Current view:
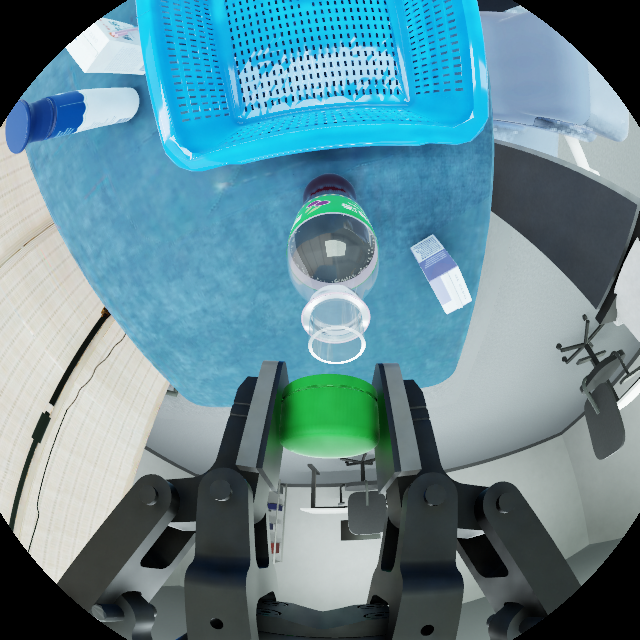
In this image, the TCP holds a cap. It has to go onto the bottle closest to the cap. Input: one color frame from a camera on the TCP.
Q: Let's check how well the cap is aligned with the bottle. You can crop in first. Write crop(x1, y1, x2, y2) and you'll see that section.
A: crop(200, 260, 490, 550)
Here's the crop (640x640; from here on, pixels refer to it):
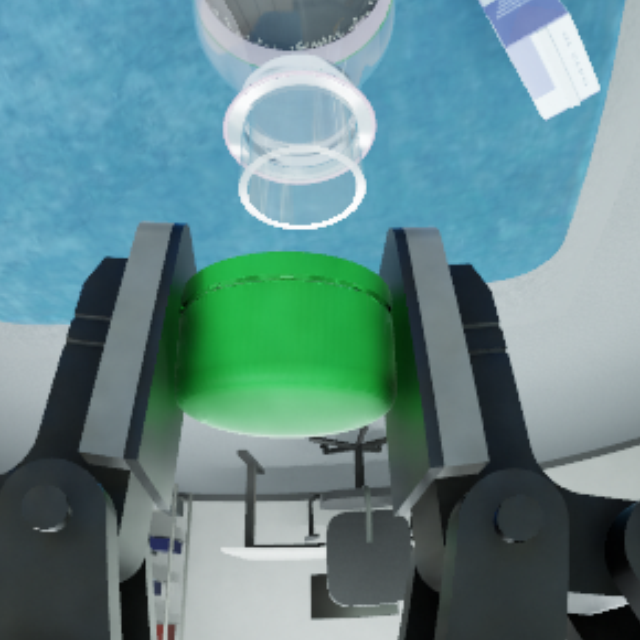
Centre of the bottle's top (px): (302, 191)
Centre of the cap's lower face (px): (286, 304)
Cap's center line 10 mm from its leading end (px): (285, 368)
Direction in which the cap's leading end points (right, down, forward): [0.03, -0.72, 0.69]
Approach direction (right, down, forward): [0.02, -0.68, 0.73]
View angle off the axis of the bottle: 49°
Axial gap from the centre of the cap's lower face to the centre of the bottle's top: 31.3 mm
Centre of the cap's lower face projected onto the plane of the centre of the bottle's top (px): (285, 153)
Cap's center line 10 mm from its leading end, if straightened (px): (286, 366)
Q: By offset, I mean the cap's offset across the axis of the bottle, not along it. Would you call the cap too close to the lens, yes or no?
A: Yes
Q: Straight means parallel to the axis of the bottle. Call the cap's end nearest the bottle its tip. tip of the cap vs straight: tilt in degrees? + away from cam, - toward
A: -3°
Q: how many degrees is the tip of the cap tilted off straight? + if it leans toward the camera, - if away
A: +3°
